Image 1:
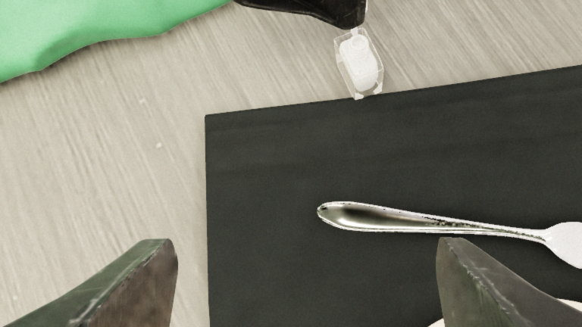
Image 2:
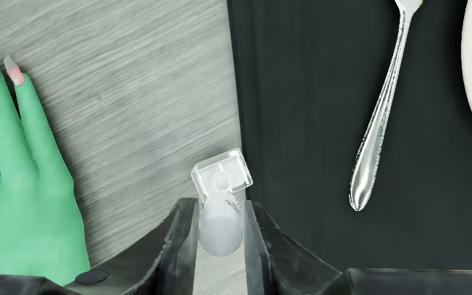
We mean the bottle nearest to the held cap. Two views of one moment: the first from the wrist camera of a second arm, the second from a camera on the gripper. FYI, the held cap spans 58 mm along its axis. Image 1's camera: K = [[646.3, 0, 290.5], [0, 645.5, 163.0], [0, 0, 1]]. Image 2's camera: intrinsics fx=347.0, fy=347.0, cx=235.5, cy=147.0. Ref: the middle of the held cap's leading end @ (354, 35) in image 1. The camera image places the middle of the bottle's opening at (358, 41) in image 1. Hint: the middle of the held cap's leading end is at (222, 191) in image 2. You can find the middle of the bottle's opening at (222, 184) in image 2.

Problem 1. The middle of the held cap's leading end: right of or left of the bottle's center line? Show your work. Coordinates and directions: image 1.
Leading end at (354, 35), bottle at (358, 41)
Gap along the axis ≈ 7.2 mm
Pushed straight in, it lands at (354, 41)
Its miss has a component of 3.5 px left
Scale that way ≈ 1.74 px/mm
Offset = 3.5 / 1.74 = 2.0 mm
Answer: left
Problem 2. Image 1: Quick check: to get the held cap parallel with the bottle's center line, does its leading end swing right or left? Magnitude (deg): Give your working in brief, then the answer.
Leading end at (354, 35)
10 mm back along its center line: (353, 25)
If it were straight, that would be at (354, 25)
The difference has a component of 0.5 px left
At about 1.82 px/mm, that's 0.5 / 1.82 = 0.3 mm
Its tail end leans asin(0.3 / 10) = 2° that way, so its leading end points right
Answer: left, 2 deg
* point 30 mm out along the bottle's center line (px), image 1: (357, 12)
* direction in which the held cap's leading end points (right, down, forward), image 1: [0.13, 0.35, 0.93]
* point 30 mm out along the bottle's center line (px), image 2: (222, 199)
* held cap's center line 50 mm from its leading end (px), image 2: (221, 228)
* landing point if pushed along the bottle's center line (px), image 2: (221, 187)
